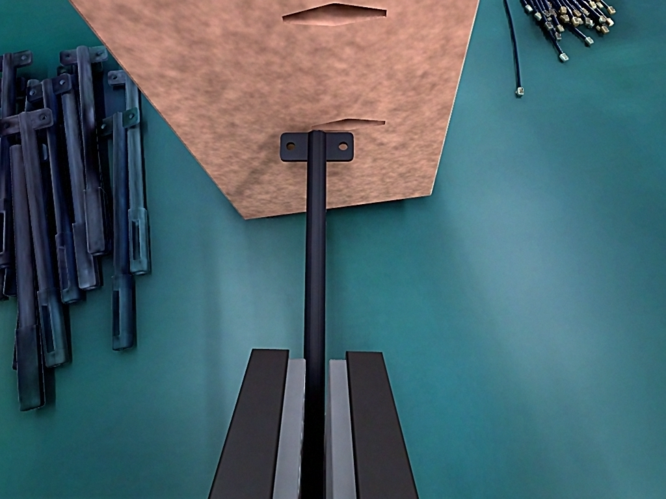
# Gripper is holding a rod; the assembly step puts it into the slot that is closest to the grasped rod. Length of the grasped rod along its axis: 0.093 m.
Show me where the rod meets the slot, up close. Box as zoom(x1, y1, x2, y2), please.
zoom(140, 90, 460, 410)
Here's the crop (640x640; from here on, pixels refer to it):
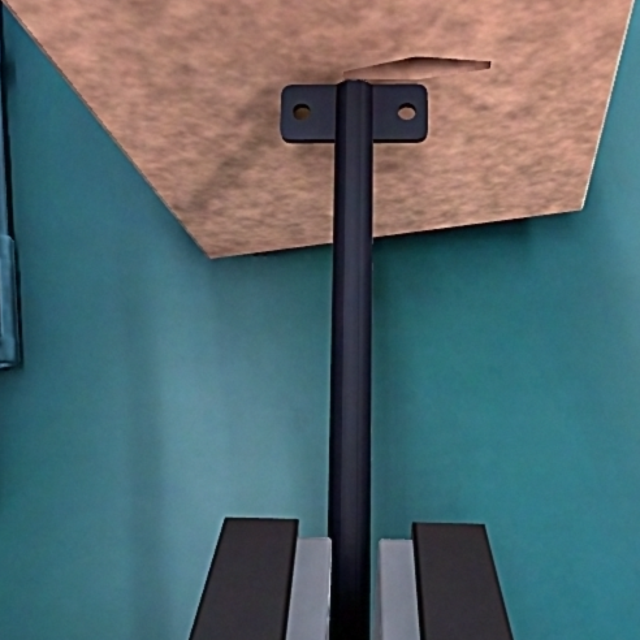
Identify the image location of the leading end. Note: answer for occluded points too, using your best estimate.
[354, 85]
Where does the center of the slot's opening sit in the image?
[416, 68]
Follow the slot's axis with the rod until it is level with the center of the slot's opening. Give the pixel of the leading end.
[352, 64]
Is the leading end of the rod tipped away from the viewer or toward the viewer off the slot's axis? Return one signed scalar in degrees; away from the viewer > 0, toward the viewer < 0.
-8.6
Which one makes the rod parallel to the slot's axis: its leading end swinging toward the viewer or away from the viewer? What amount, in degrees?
Away, 8.6 deg
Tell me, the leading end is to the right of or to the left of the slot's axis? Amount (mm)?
Left, 8.0 mm
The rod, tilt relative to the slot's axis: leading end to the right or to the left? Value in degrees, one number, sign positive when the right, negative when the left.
5.4
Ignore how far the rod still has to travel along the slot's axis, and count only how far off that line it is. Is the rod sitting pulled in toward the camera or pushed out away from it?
Pulled in toward the camera, 2.1 mm.
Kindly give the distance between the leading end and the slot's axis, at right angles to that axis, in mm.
8.3 mm
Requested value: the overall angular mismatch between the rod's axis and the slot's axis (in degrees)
10.2 deg
